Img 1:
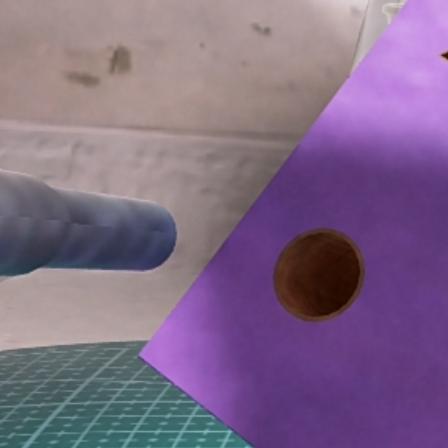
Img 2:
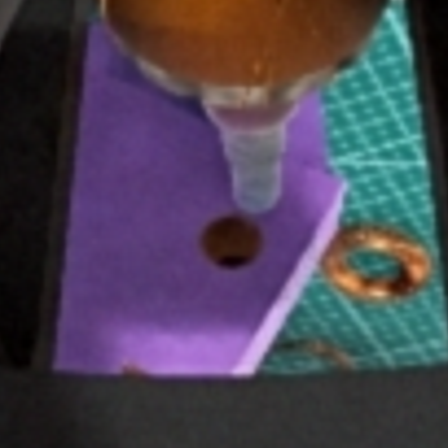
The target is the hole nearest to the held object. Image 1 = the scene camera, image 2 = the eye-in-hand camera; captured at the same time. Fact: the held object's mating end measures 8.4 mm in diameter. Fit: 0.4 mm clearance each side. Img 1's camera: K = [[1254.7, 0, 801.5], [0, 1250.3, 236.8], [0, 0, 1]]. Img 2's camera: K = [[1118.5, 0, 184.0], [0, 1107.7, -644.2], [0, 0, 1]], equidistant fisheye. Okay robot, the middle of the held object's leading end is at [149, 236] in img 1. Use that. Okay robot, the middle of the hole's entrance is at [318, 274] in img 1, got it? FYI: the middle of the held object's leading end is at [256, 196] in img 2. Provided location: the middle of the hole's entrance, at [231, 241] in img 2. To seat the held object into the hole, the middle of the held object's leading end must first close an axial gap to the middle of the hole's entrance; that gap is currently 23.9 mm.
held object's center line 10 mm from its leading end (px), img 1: [75, 229]
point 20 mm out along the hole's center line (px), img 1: [217, 241]
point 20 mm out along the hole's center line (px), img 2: [228, 208]
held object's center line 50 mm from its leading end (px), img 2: [247, 17]
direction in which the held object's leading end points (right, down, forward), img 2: [0.06, 0.93, 0.36]
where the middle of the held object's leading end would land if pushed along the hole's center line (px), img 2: [257, 237]
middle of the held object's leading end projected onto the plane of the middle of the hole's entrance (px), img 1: [282, 276]
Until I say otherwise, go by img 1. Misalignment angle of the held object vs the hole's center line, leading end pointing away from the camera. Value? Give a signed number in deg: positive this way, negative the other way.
+2
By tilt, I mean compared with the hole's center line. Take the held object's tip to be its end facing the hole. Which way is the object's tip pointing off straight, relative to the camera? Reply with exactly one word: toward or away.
away
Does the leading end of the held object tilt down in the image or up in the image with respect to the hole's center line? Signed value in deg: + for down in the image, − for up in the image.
-7
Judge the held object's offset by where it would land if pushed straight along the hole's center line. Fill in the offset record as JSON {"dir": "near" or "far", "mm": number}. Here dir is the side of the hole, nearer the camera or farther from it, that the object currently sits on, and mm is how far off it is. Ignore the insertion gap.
{"dir": "far", "mm": 3.9}
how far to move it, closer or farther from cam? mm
closer, 3.9 mm
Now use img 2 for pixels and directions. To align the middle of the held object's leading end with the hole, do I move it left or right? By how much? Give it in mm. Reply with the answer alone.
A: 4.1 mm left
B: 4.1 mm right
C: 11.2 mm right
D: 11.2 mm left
A
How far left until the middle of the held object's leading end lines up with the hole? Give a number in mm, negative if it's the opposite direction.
+4.1
